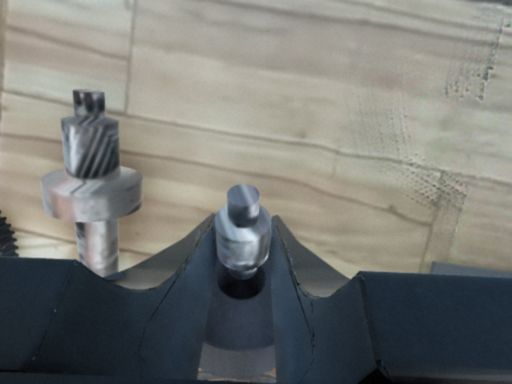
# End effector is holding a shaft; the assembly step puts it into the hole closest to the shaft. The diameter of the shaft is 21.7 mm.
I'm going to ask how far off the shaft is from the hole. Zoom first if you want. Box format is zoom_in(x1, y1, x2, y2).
zoom_in(170, 180, 350, 360)
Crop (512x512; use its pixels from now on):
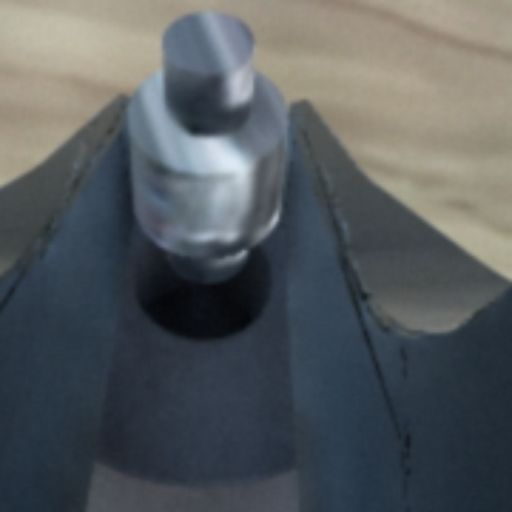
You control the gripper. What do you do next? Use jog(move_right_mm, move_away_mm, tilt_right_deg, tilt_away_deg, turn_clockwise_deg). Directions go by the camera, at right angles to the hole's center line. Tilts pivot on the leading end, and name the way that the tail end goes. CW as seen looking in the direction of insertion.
jog(-0.3, 4.8, 4, -2, 0)
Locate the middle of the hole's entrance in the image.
[202, 276]
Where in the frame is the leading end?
[207, 248]
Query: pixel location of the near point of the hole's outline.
[196, 340]
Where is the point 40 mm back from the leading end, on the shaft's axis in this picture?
[208, 59]
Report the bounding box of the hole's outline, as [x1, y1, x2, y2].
[132, 218, 272, 339]
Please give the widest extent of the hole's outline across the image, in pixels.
140 px
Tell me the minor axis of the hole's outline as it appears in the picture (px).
120 px
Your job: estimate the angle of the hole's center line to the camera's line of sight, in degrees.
33°
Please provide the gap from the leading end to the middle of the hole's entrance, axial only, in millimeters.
14.9 mm
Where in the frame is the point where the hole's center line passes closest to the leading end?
[208, 223]
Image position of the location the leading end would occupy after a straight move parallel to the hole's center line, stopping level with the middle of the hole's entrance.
[202, 300]
